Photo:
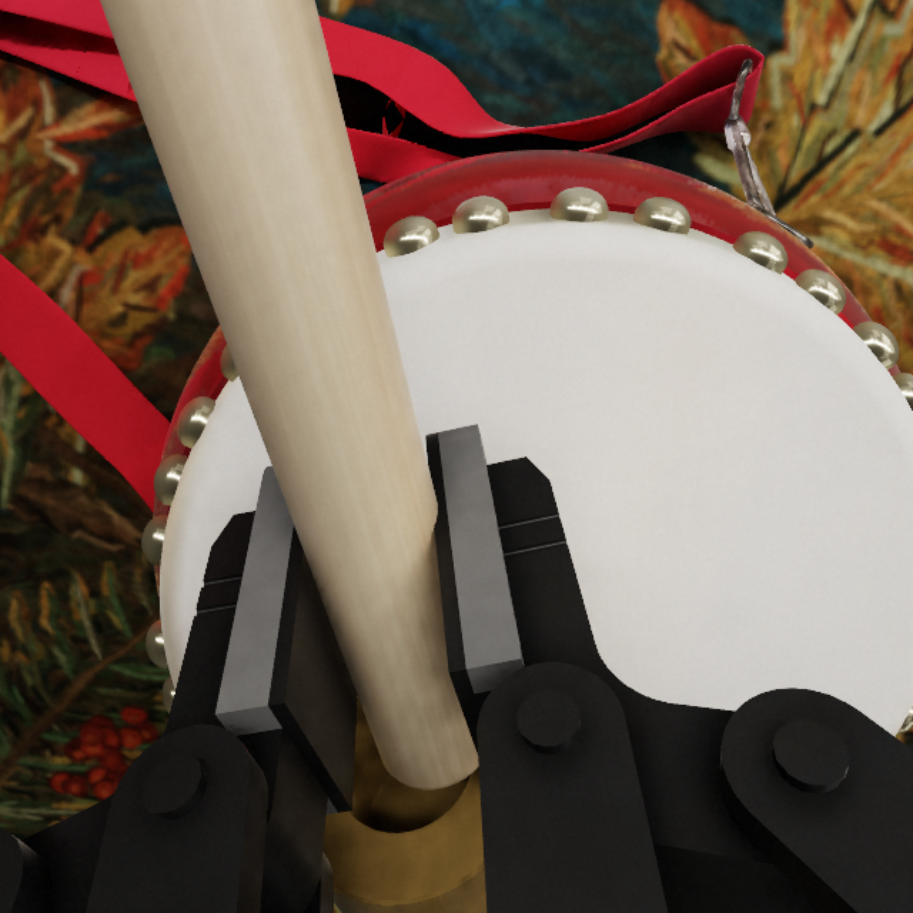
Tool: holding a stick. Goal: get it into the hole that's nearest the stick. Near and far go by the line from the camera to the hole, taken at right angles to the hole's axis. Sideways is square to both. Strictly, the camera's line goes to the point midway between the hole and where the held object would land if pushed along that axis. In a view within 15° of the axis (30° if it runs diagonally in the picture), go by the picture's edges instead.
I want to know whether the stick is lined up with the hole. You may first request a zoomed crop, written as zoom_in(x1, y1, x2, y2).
zoom_in(120, 413, 620, 913)
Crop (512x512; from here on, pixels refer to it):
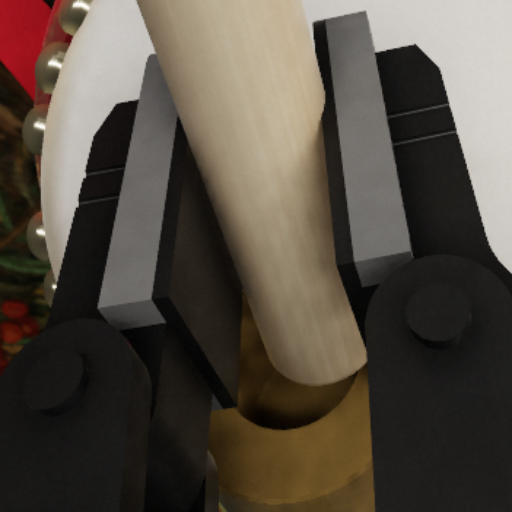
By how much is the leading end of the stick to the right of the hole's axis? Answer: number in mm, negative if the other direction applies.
4.9
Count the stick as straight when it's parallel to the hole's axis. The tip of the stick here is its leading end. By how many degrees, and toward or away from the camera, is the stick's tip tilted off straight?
12 degrees, toward the camera.
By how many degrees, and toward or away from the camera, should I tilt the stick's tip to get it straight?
12 degrees, away from the camera.
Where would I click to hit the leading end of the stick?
[325, 340]
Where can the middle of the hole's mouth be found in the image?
[290, 355]
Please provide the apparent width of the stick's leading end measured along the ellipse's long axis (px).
116 px
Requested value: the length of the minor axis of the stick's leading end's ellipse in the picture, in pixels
90 px
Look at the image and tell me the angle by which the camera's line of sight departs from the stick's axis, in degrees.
42°
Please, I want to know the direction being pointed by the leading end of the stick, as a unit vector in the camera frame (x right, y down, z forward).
[0.20, 0.86, 0.47]
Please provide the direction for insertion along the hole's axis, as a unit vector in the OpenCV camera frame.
[0.18, 0.73, 0.66]
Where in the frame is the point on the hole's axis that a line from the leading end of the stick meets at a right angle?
[286, 346]
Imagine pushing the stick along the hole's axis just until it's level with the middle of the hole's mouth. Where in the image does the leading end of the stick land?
[329, 350]
